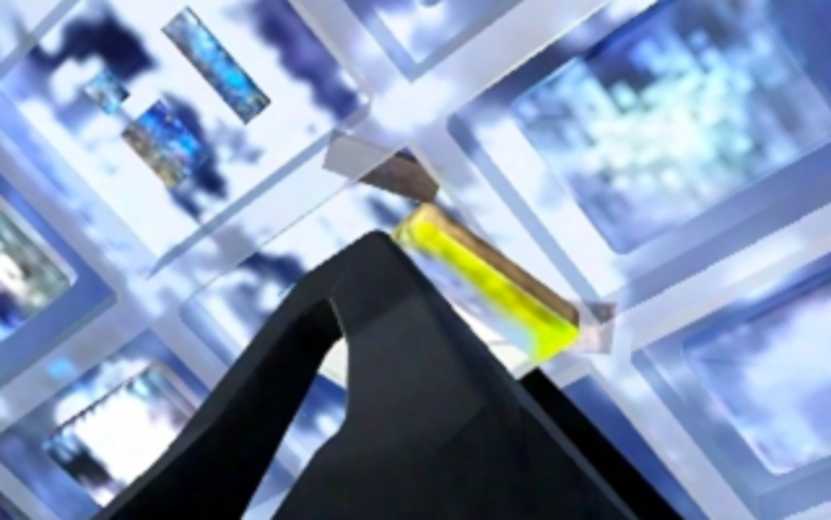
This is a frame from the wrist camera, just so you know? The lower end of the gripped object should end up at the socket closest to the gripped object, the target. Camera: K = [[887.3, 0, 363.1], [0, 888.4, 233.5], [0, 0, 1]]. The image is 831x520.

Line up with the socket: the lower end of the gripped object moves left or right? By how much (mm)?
left, 9 mm
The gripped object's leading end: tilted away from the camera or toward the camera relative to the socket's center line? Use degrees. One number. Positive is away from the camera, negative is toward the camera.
-11
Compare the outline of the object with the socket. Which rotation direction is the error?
Counterclockwise
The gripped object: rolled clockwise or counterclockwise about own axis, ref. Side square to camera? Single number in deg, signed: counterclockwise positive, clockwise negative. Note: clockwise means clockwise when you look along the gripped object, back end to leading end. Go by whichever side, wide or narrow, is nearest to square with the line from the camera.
-30
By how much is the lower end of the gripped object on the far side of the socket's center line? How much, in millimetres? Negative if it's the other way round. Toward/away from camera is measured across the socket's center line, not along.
-8
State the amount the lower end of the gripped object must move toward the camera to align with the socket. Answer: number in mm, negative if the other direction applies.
-8
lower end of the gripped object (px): (429, 318)
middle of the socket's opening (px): (361, 325)
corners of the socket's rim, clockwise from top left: (172, 310), (406, 144), (567, 342), (325, 470)
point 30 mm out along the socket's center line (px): (310, 464)
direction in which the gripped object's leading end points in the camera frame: [0.20, -0.62, 0.76]
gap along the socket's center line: 5 mm
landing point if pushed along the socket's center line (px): (434, 298)
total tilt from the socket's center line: 11°
